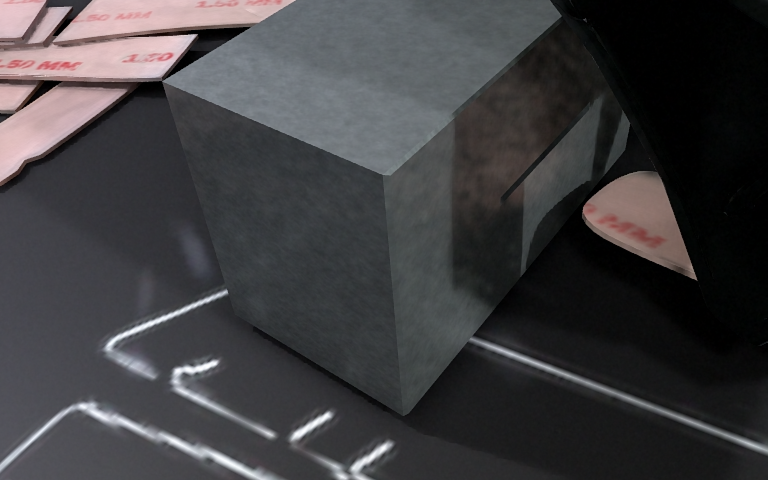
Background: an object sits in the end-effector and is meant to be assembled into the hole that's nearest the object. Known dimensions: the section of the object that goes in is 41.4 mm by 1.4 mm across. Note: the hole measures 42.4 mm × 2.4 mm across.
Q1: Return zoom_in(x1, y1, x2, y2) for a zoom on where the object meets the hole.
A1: zoom_in(460, 10, 710, 260)
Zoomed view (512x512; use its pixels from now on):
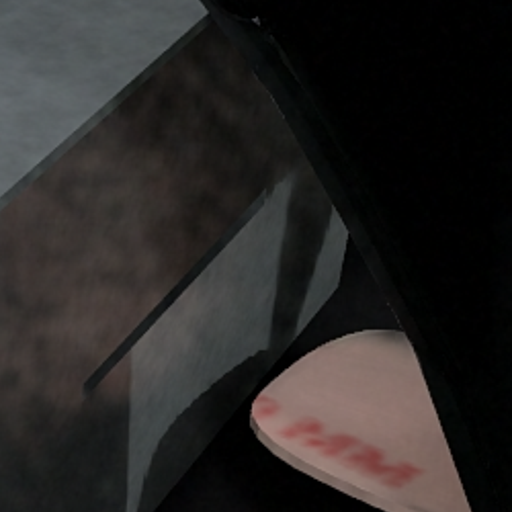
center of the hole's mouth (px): (180, 288)
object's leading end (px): (288, 372)
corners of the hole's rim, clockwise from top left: (266, 188), (263, 205), (82, 401), (83, 384)
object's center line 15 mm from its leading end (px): (405, 413)
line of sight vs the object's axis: 72 degrees
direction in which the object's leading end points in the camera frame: [-0.77, -0.36, 0.53]
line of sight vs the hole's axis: 71 degrees
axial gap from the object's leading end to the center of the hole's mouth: 0.89 cm
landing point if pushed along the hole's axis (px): (221, 347)
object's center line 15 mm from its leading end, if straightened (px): (406, 416)
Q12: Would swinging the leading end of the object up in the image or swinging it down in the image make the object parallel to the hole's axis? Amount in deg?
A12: up, 1 degree
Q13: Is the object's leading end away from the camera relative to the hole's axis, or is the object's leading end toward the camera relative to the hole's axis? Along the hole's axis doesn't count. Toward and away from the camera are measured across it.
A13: away
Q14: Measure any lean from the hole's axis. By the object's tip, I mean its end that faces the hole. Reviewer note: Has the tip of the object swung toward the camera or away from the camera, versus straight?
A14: The tip has swung 4° away from the camera.
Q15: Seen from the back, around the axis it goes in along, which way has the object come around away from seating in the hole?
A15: Clockwise
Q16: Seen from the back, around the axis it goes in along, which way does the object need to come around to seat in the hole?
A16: Counterclockwise
